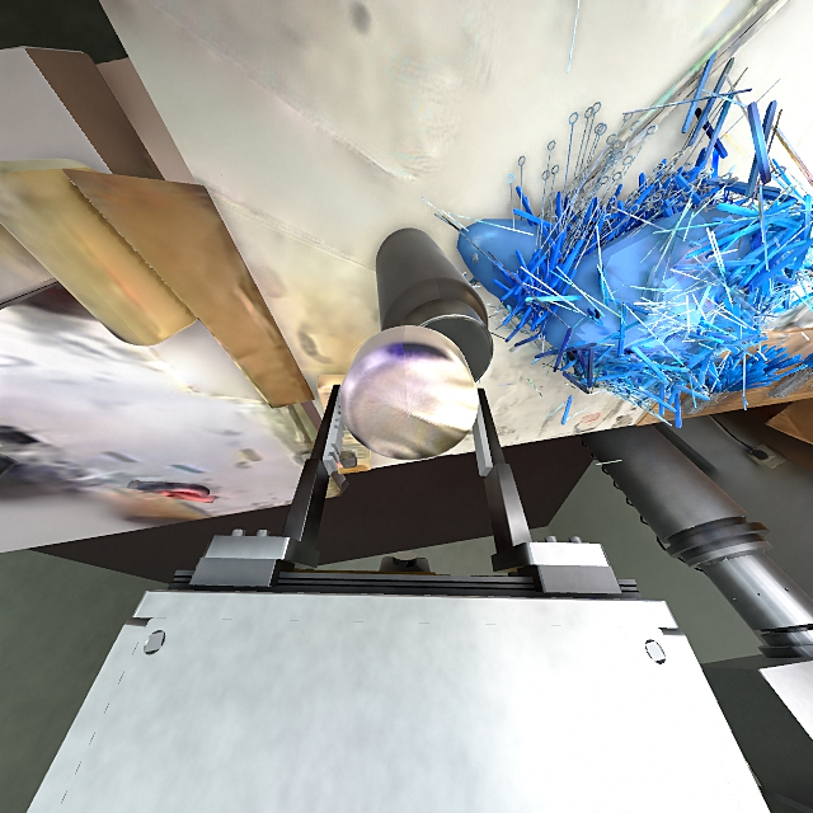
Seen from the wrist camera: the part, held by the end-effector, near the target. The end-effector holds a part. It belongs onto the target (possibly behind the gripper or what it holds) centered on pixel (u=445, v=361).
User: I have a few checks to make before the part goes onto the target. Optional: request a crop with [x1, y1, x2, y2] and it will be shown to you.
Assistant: [280, 210, 550, 480]
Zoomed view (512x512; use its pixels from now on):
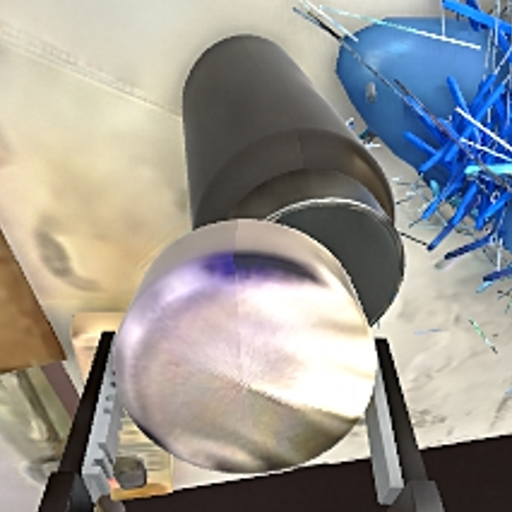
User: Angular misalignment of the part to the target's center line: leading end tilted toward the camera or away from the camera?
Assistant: away
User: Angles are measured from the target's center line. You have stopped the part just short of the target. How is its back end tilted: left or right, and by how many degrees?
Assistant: Left, 5°
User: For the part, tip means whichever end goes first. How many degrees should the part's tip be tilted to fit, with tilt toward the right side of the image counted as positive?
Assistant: -5°
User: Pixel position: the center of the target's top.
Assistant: (313,287)
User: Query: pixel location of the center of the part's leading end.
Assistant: (245,332)
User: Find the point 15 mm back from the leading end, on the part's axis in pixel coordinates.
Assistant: (244,359)
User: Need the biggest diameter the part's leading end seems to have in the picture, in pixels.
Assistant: 227
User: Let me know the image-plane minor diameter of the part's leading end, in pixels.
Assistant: 198
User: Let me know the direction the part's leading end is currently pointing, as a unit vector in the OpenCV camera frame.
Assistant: [0.03, -0.57, 0.82]
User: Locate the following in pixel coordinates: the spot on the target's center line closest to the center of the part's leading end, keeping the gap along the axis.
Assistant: (323,312)
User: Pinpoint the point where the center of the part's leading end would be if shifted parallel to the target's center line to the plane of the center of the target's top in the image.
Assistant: (240,306)
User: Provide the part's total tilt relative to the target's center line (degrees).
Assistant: 13
